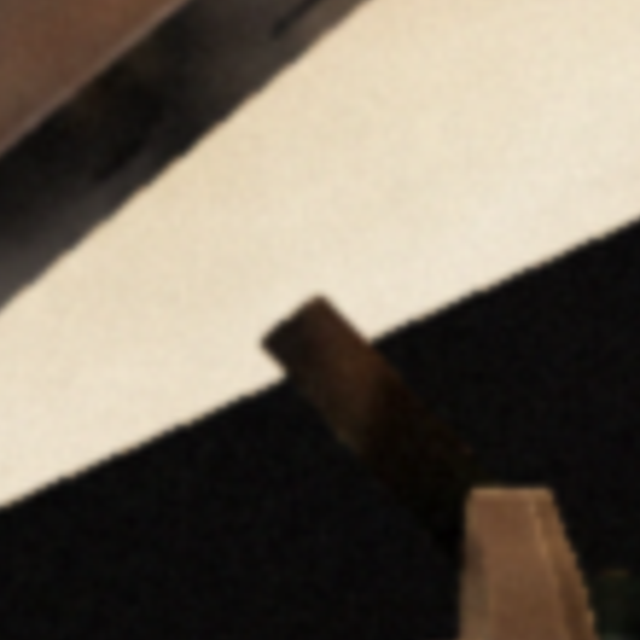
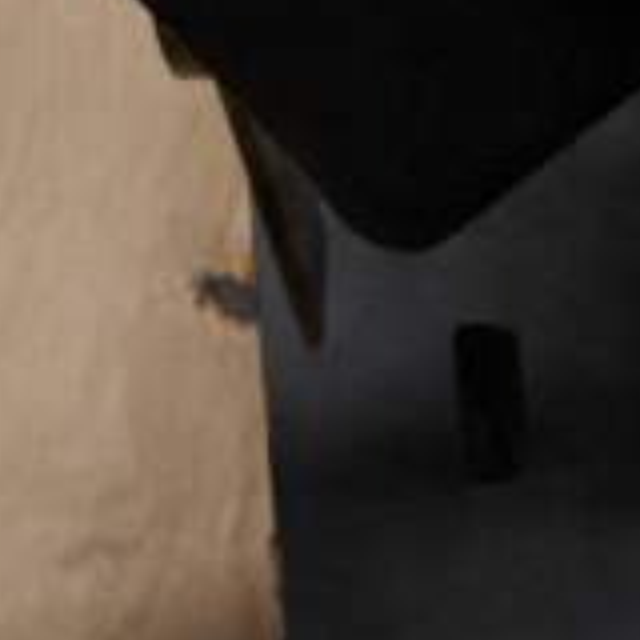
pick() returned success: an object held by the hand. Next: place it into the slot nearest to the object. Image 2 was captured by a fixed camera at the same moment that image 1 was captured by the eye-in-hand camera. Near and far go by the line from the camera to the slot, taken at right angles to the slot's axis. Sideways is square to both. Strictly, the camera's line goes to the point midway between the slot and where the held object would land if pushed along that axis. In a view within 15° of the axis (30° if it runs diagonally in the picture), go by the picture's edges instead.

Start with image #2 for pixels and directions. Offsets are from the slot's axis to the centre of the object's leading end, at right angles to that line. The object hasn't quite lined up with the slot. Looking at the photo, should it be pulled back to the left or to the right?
It should be pulled back to the right.

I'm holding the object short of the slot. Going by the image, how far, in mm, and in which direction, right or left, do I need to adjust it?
6.6 mm, right

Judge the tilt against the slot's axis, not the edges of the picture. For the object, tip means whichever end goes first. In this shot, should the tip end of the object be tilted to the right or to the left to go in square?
It should be tilted to the right.

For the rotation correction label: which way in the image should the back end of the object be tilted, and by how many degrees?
Left, 4°
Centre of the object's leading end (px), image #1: (287, 314)
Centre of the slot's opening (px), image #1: (136, 147)
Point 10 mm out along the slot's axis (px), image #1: (208, 225)
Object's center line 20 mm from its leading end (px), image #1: (432, 471)
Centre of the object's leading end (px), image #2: (317, 292)
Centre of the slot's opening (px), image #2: (491, 402)
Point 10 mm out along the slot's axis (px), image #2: (463, 333)
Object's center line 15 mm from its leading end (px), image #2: (280, 170)
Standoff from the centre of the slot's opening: 19.9 mm
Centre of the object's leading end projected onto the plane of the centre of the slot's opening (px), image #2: (383, 430)
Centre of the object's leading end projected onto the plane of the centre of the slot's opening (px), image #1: (148, 162)
